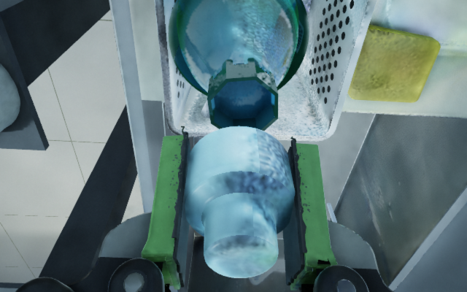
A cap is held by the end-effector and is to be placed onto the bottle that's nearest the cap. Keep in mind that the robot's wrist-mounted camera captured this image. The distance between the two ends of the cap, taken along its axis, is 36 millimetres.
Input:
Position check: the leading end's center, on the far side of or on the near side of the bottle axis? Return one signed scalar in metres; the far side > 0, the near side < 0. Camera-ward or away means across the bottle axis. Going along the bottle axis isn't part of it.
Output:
0.0068
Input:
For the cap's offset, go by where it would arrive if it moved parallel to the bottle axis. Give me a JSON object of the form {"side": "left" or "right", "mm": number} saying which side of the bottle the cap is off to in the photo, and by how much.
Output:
{"side": "left", "mm": 3.0}
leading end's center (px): [238, 166]
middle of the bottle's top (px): [243, 109]
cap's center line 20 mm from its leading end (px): [239, 211]
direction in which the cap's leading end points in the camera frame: [-0.01, -0.61, 0.79]
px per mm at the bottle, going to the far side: 2.2
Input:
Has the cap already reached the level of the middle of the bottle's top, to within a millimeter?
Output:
no
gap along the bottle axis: 0.0253 m
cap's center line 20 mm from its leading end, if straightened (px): [239, 212]
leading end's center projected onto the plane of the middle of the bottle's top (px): [236, 124]
